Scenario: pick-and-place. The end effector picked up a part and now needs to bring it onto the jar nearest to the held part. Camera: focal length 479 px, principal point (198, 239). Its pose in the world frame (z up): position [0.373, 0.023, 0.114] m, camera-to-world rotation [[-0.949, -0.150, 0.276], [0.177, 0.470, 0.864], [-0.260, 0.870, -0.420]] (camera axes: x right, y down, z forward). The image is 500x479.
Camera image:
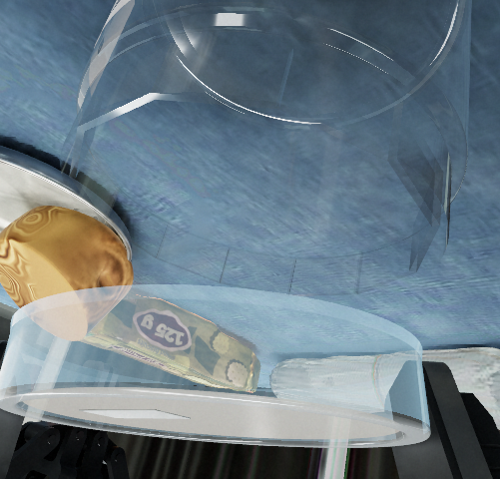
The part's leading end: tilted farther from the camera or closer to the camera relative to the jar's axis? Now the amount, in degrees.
Farther, 1°
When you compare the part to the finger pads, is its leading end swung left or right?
Right
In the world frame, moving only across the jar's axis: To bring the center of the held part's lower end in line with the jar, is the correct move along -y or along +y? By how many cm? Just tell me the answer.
-y, 1.4 cm
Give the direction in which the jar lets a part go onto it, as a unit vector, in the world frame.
[0.00, 0.00, -1.00]
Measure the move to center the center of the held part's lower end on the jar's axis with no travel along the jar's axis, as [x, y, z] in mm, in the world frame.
[-1.7, -13.8, 0.0]
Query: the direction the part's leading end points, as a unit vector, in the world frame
[0.19, -0.03, -0.98]
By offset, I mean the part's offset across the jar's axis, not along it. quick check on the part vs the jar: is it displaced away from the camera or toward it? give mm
away from the camera, 14 mm
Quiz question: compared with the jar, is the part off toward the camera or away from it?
Away from it
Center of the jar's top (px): (238, 224)
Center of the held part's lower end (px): (211, 354)
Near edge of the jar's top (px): (268, 102)
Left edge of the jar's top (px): (70, 181)
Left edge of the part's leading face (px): (19, 338)
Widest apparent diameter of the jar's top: 373 px
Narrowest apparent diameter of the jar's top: 183 px
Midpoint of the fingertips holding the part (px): (209, 355)
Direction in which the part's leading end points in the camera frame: [0.07, -0.89, 0.44]
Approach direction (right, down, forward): [0.26, -0.87, 0.42]
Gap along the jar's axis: 2.5 cm
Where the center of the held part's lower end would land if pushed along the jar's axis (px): (238, 252)
